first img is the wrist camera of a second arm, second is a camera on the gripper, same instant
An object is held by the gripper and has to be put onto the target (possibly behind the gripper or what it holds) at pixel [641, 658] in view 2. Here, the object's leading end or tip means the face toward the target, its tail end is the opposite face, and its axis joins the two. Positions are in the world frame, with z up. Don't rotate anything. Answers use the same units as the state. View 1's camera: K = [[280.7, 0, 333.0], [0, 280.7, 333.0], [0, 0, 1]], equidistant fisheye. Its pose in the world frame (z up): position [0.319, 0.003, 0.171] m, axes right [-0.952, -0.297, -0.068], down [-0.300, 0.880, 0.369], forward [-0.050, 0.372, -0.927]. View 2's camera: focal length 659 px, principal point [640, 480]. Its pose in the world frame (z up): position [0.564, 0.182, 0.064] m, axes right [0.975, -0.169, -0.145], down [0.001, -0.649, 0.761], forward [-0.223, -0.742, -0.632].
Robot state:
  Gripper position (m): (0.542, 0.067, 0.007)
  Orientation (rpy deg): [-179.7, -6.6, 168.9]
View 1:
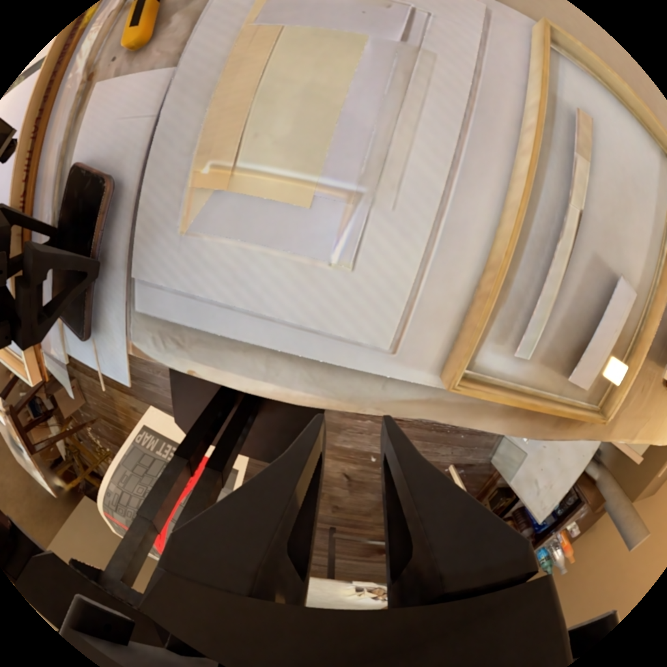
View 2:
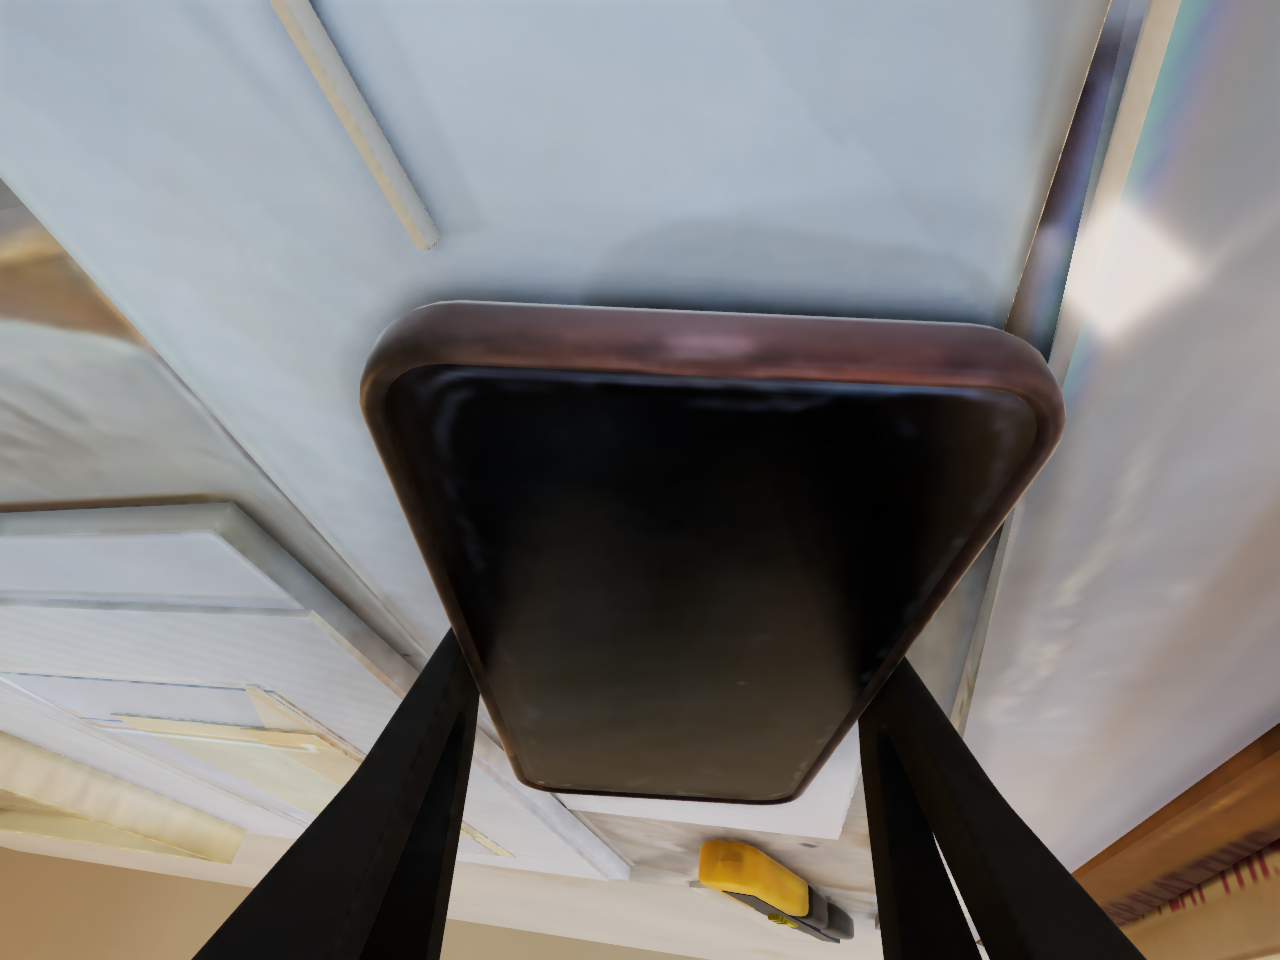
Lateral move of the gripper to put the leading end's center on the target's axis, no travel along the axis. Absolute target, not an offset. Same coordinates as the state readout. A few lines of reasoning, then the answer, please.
Now at (0.542, 0.067, 0.007)
Move by (-0.010, -0.019, 0.000)
x: 0.542 - 0.010 = 0.532
y: 0.067 - 0.019 = 0.048
z: 0.007 + 0.000 = 0.007
=> (0.532, 0.048, 0.007)
